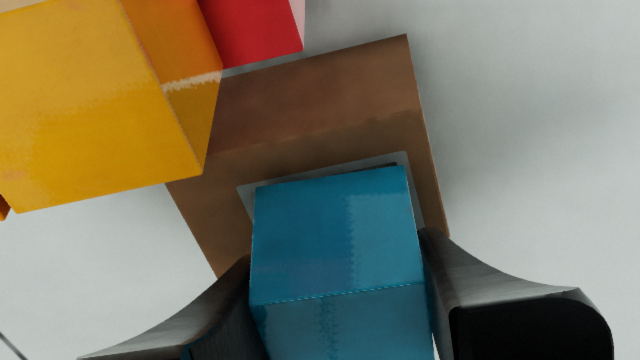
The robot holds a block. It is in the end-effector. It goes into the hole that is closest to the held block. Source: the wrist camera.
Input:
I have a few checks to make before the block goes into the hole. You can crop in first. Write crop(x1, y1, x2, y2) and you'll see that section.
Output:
crop(180, 40, 500, 360)
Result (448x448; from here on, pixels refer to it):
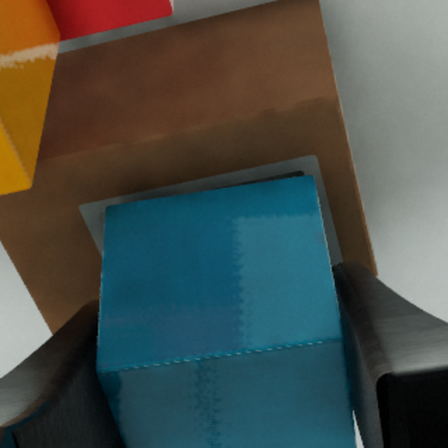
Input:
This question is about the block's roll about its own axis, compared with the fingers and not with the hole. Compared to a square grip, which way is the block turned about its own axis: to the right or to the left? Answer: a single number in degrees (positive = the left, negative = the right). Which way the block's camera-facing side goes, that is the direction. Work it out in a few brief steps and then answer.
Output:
Across its leading end, its midline runs from (127,275) to (323,247)
Square in the fingers, that would run from (127,276) to (323,246)
So it's rolled about 0°
Answer: 0
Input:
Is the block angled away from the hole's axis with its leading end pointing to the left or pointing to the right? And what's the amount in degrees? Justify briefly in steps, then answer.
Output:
Leading end at (224,261)
30 mm back along its center line: (233,383)
If it were straight, that would be at (229,381)
The difference has a component of 4.4 px to the right
At about 5.71 px/mm, that's 4.4 / 5.71 = 0.8 mm
Its rear end leans asin(0.8 / 30) = 2° that way, so its leading end points to the left
Answer: Left, 2°
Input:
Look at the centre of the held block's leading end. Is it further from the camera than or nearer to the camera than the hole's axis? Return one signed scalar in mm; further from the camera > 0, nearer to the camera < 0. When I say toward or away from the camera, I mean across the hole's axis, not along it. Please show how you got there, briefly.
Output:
Leading end at (224,261), hole at (224,265)
Gap along the axis ≈ 2.5 mm
Pushed straight in, it lands at (224,252)
Its miss has a component of 12.5 px nearer to the camera
Scale that way ≈ 3.56 px/mm
Offset = 12.5 / 3.56 = 3.5 mm
Answer: -3.5
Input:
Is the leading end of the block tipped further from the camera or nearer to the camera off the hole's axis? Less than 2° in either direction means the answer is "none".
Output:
none
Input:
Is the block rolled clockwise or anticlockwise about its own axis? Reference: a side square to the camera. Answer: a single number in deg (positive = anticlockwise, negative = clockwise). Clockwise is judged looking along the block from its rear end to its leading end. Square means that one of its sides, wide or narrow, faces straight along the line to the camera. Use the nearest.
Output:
+6
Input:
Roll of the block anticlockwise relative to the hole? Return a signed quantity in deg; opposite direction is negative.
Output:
-5
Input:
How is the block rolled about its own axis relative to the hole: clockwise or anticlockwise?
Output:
Clockwise
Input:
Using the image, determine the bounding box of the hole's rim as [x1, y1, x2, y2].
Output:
[97, 169, 341, 346]
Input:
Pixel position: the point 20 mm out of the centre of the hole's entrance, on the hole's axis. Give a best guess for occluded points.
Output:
(227,340)
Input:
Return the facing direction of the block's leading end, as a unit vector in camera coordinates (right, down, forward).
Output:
[-0.03, -0.66, 0.75]
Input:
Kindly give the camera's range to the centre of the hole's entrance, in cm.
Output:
19.9 cm
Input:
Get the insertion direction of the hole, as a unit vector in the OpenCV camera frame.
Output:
[0.00, -0.65, 0.76]
